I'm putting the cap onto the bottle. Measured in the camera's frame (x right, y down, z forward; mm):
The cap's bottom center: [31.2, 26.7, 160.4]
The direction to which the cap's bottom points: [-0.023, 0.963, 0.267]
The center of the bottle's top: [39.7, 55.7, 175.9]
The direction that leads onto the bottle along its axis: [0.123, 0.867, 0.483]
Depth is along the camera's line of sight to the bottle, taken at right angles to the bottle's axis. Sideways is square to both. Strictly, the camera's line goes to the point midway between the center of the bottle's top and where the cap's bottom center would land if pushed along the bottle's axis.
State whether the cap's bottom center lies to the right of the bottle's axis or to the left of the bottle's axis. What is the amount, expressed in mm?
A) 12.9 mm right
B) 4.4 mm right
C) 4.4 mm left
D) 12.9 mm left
C
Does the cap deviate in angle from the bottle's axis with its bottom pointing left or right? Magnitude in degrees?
left, 5.9 deg
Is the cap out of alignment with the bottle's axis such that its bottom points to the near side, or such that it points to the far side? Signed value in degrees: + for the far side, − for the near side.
-14.9
